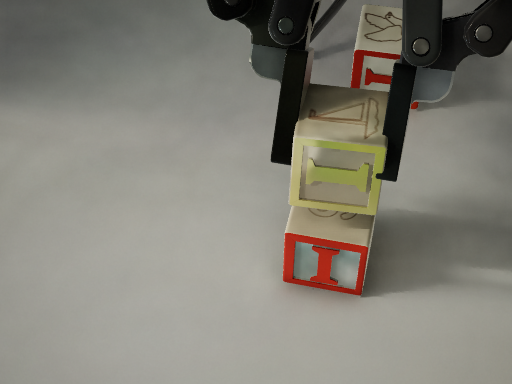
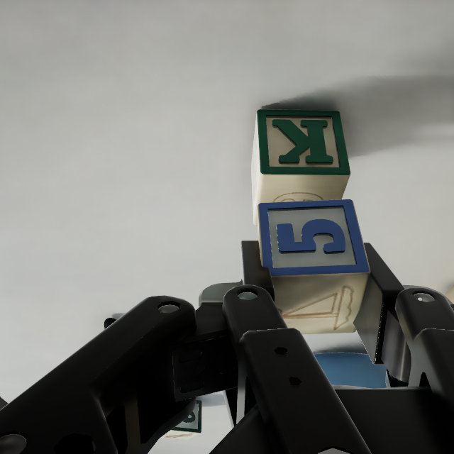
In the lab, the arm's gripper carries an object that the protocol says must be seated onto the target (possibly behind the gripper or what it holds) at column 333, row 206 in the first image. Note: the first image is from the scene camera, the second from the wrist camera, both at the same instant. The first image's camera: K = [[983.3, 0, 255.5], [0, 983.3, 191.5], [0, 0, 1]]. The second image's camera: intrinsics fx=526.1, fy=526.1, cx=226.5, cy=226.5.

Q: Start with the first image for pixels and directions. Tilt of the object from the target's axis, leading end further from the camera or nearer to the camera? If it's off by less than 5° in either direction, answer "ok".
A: nearer
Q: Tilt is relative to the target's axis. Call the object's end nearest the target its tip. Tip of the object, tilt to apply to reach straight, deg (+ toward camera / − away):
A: -9°
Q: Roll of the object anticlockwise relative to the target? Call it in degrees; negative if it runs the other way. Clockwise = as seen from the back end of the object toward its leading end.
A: +4
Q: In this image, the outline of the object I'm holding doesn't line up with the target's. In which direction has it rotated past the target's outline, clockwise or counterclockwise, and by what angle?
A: Counterclockwise, 4°.
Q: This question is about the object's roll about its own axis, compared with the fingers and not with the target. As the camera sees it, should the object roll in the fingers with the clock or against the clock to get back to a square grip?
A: with the clock
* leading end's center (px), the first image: (335, 182)
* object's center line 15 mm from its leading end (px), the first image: (339, 147)
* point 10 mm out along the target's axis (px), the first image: (335, 188)
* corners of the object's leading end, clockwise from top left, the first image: (297, 150), (380, 159), (376, 216), (287, 206)
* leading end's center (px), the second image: (302, 233)
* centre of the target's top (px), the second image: (299, 202)
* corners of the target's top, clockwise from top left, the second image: (259, 173), (352, 174), (333, 227), (253, 227)
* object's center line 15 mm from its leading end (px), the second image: (307, 269)
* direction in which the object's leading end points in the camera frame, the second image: [-0.01, -0.74, 0.68]
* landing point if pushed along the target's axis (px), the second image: (298, 202)
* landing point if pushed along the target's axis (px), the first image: (333, 205)
